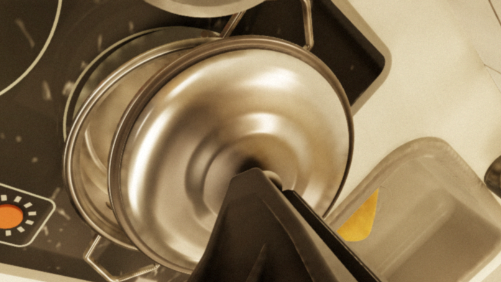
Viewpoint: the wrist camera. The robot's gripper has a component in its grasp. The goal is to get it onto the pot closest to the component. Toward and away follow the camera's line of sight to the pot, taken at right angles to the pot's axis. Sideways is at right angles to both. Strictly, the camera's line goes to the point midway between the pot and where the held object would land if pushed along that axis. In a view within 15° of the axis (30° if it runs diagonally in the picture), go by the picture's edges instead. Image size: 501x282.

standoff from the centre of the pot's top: 22 mm
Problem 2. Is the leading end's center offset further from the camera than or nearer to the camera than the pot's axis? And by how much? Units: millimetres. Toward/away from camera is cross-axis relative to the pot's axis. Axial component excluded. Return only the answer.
6 mm nearer
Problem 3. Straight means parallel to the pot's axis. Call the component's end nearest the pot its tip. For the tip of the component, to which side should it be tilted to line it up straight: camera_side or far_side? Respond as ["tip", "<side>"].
["tip", "camera_side"]
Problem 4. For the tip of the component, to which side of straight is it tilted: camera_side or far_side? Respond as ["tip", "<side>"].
["tip", "far_side"]
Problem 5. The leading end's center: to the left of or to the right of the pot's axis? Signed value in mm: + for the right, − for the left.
12
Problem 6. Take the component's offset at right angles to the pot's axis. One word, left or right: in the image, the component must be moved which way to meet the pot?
left
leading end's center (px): [242, 168]
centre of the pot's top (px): [201, 162]
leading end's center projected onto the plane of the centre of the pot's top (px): [221, 136]
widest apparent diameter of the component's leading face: 262 px
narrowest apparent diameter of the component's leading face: 221 px
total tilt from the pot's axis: 10.3°
